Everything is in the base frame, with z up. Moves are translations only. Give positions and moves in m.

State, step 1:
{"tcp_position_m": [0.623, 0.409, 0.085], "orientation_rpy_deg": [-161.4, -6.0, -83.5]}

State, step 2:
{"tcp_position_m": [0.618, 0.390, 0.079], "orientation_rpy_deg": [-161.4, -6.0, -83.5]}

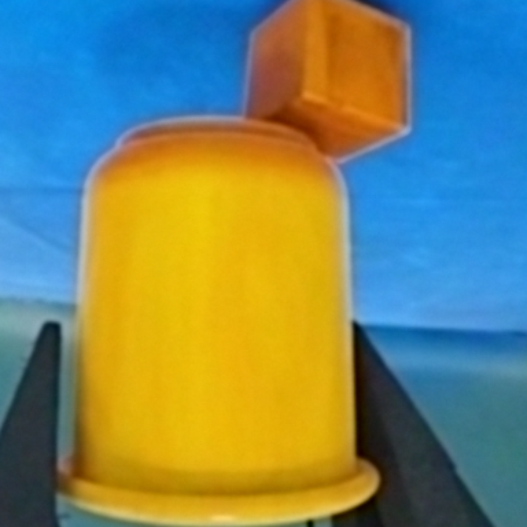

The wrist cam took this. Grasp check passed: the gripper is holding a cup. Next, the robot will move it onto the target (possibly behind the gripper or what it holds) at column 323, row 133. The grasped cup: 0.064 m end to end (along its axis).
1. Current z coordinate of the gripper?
0.079 m

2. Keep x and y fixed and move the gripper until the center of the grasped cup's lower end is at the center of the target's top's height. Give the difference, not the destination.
[0.000, 0.000, -0.007]

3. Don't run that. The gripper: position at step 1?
[0.623, 0.409, 0.085]

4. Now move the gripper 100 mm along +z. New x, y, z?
[0.618, 0.390, 0.179]
